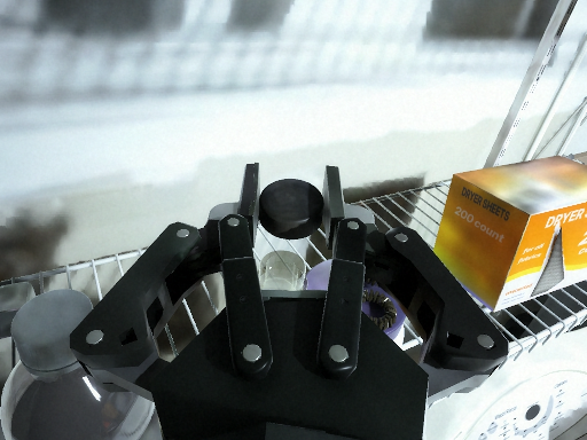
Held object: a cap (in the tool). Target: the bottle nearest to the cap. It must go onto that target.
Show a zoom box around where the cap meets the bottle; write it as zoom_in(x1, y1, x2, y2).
zoom_in(220, 170, 370, 320)
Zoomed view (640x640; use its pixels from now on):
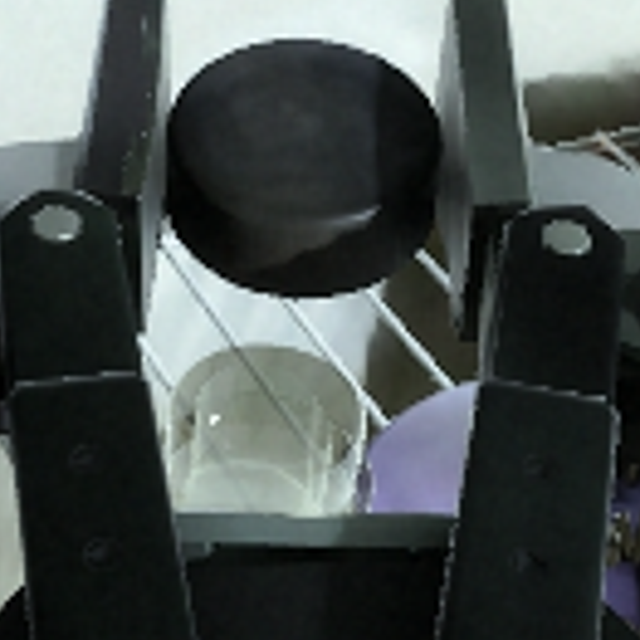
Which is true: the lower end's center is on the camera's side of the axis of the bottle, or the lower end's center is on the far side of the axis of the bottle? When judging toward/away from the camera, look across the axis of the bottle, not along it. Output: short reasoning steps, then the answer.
Lower end at (300, 198), bottle at (269, 403)
Gap along the axis ≈ 33.2 mm
Pushed straight on, it lands at (270, 414)
Its miss has a component of 11.1 px towards the camera
Scale that way ≈ 5.53 px/mm
Offset = 11.1 / 5.53 = 2.0 mm
Final answer: camera's side
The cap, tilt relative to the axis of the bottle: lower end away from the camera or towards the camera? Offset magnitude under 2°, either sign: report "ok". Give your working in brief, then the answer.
If it were straight, the cap would be seen about 54° from end-on
It's seen about 44° from end-on
Its top leans 54 - 44 = 10° towards the camera, so its lower end points away from the camera
Final answer: away
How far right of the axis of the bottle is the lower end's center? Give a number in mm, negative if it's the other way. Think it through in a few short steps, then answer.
Lower end at (300, 198), bottle at (269, 403)
Gap along the axis ≈ 33.2 mm
Pushed straight on, it lands at (270, 414)
Its miss has a component of 1.8 px right
Scale that way ≈ 8.09 px/mm
Offset = 1.8 / 8.09 = 0.2 mm
Final answer: 0.2
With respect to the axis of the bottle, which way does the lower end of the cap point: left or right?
right
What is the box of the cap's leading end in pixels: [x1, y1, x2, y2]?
[165, 106, 434, 301]
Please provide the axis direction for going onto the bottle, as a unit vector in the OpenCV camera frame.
[-0.12, 0.80, 0.59]
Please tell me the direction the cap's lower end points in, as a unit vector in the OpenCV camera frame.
[-0.04, 0.69, 0.72]
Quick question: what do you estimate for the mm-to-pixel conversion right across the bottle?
8.1
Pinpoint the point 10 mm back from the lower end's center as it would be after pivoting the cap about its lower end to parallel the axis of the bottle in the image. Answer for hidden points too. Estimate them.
(311, 124)
